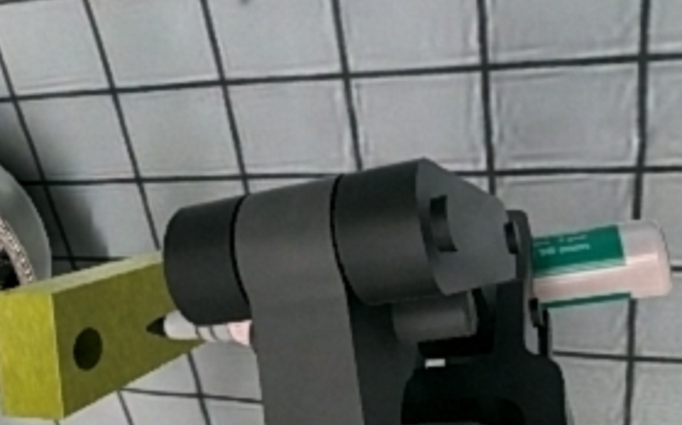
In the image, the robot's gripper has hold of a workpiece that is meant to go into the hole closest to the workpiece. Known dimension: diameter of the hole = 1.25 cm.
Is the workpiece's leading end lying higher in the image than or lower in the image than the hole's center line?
Higher
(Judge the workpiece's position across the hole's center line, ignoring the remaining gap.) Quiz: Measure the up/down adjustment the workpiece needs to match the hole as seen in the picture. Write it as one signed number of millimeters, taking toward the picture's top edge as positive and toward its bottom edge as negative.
-6 mm
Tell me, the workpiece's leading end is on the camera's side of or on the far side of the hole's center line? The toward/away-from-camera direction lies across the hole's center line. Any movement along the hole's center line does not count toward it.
Camera's side
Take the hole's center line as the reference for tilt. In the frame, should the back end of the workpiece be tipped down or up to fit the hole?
down
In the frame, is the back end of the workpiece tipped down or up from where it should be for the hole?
up
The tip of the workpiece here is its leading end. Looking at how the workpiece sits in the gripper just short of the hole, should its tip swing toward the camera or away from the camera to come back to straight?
Its tip should swing 1.7° toward the camera.
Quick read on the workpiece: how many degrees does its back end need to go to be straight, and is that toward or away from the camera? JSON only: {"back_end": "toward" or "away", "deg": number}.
{"back_end": "away", "deg": 1.7}
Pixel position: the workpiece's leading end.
(147, 328)
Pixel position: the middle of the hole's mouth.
(88, 349)
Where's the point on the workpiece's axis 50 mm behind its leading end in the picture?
(311, 305)
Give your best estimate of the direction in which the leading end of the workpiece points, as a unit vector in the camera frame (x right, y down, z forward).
[-0.93, 0.18, 0.33]
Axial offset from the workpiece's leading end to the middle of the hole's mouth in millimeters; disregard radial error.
24 mm
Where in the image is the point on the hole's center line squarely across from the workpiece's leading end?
(158, 350)
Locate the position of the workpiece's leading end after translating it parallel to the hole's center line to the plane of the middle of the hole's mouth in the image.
(75, 327)
